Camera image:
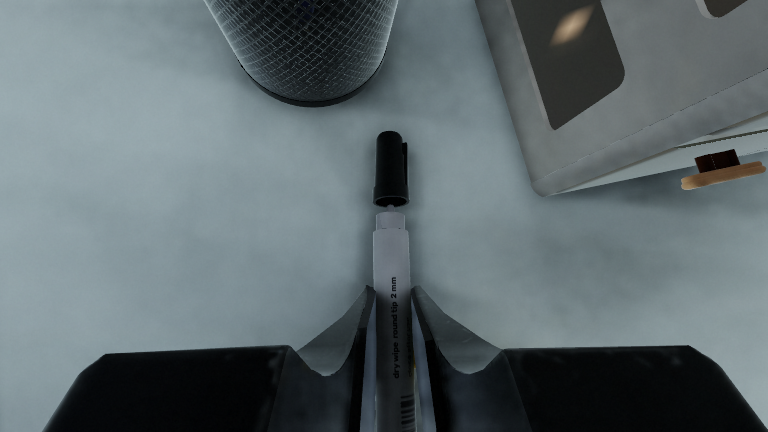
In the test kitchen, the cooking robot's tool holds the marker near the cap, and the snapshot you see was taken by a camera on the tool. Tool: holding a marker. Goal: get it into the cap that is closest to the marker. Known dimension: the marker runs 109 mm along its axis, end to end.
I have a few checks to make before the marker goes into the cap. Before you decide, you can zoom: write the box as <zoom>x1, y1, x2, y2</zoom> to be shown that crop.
<zoom>330, 160, 460, 290</zoom>
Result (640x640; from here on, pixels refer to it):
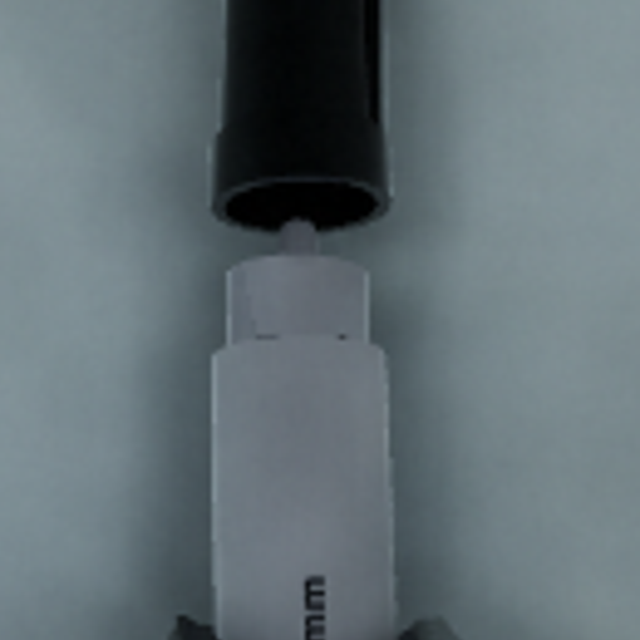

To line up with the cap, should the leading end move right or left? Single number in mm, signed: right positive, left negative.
0

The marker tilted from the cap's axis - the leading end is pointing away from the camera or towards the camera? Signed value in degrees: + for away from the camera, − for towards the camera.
0
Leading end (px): (297,219)
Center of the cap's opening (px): (301,207)
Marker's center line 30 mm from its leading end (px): (307,547)
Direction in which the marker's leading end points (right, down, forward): [-0.02, -0.96, 0.29]
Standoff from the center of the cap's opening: 1 mm
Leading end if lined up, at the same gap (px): (301,214)
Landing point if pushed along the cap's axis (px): (297,212)
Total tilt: 0°
